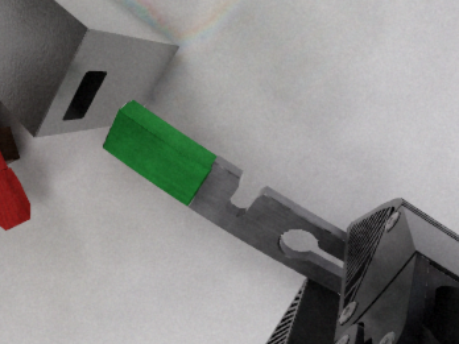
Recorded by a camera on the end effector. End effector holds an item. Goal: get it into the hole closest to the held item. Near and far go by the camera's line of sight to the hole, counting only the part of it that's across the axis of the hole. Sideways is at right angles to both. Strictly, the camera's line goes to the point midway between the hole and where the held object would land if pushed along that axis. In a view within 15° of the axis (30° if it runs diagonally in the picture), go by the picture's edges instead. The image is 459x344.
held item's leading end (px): [116, 123]
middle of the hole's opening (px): [84, 95]
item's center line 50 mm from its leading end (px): [243, 207]
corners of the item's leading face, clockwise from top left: [117, 108], [132, 97], [115, 136], [100, 148]
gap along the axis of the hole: 16.2 mm
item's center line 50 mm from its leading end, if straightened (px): [236, 218]
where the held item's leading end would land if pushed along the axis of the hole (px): [84, 95]
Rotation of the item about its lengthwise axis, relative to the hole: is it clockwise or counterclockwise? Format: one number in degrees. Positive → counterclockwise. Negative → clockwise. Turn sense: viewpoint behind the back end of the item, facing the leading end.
+15
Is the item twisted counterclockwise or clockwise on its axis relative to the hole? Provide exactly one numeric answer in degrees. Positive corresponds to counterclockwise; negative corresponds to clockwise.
+15
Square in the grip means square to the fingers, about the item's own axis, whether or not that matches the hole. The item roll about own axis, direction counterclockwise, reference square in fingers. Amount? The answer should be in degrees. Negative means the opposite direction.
+16
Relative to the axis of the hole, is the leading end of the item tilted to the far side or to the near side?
near side
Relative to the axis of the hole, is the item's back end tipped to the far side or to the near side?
far side
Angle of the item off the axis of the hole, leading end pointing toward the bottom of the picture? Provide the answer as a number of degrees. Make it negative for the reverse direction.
+5
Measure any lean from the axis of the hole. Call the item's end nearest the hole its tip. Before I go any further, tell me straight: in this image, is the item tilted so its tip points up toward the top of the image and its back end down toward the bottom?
No
